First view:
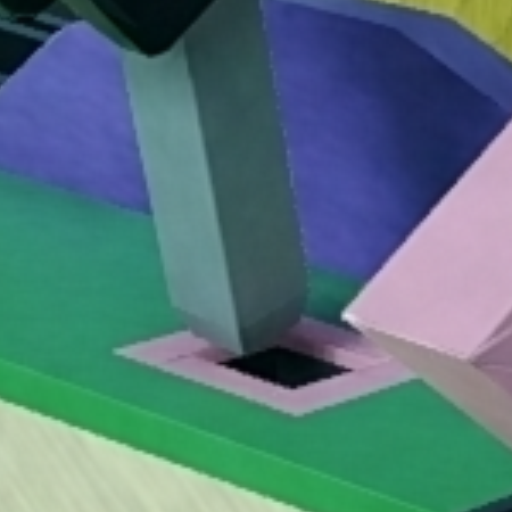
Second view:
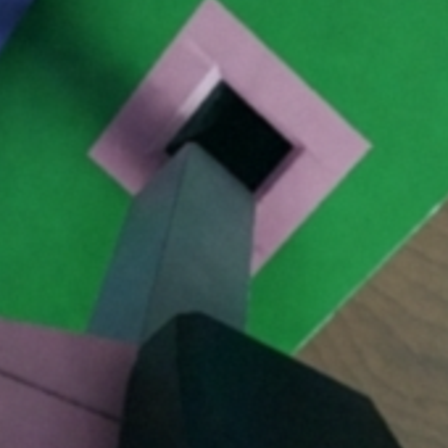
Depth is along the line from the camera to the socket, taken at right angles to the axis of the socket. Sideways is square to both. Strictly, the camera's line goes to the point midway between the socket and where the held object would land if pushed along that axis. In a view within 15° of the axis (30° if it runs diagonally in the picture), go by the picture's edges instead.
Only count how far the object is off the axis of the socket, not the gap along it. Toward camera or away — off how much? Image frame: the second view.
4.4 mm away from the camera.
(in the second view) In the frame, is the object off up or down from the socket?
down
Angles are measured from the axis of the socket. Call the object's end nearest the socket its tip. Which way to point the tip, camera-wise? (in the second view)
Toward the camera.
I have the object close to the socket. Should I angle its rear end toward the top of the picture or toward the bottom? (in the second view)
Top
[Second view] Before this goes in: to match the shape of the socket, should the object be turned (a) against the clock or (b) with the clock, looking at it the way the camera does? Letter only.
a
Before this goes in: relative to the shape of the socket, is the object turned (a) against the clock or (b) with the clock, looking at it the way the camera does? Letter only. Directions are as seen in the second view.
b
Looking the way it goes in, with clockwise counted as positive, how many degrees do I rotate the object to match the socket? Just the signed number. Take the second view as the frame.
-5
